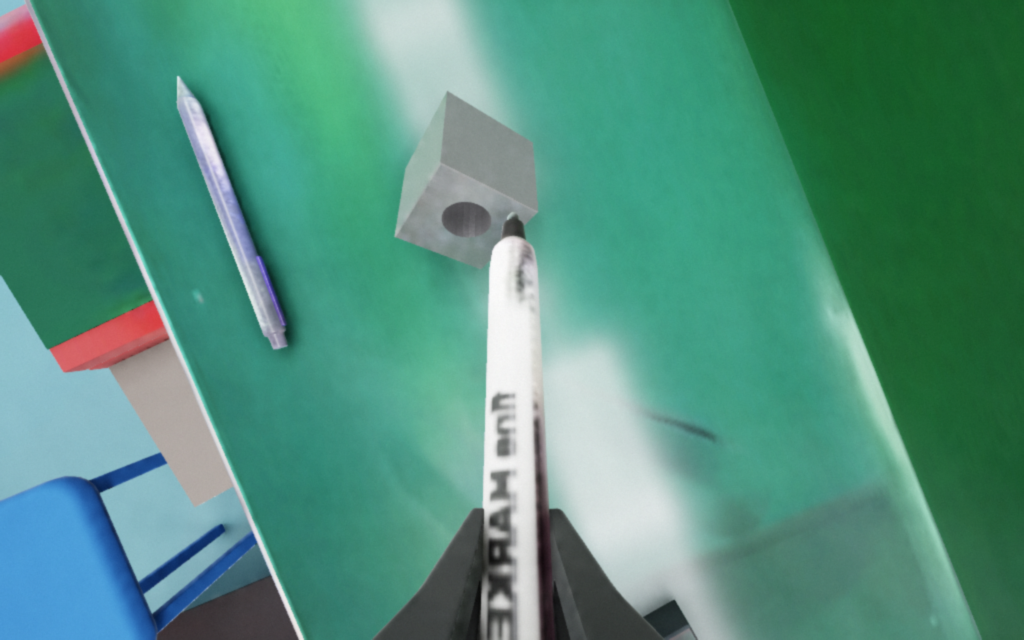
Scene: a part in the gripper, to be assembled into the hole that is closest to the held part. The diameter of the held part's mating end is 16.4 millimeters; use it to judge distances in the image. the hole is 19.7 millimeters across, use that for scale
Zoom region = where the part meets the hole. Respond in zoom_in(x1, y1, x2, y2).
zoom_in(430, 140, 650, 360)
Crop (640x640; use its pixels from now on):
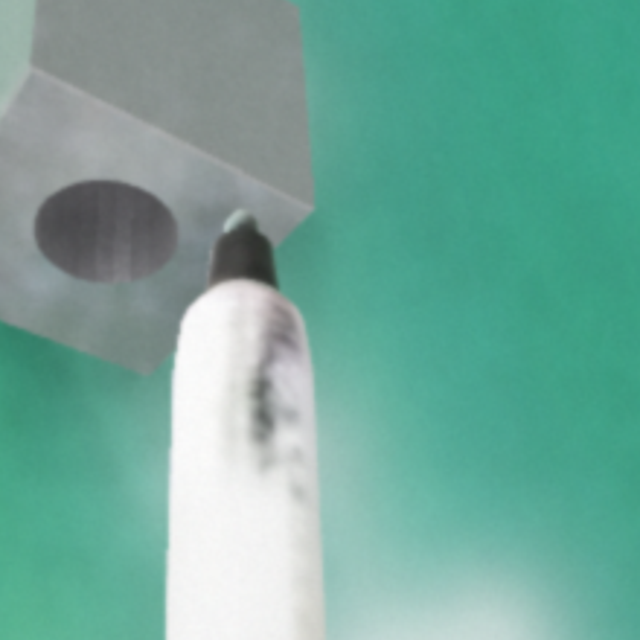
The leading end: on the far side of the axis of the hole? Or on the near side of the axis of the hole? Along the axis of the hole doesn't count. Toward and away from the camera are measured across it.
near side
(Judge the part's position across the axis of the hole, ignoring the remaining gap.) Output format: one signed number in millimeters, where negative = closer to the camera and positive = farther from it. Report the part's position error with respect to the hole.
-8.4
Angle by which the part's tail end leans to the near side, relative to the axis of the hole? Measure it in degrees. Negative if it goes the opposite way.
1
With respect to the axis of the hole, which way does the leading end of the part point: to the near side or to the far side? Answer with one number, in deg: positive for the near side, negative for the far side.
-1
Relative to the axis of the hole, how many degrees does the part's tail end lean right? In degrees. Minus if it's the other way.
-1
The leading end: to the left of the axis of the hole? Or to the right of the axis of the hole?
right
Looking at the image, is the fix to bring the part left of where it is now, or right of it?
The fix is to bring it left.
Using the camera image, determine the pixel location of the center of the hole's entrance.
(106, 234)
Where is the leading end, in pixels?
(241, 214)
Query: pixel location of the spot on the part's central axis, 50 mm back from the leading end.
(245, 552)
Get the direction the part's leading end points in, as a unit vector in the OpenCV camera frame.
[-0.01, -0.86, 0.51]
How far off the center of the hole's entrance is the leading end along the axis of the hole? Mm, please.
4.2 mm
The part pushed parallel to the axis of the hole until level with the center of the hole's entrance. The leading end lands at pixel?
(240, 191)
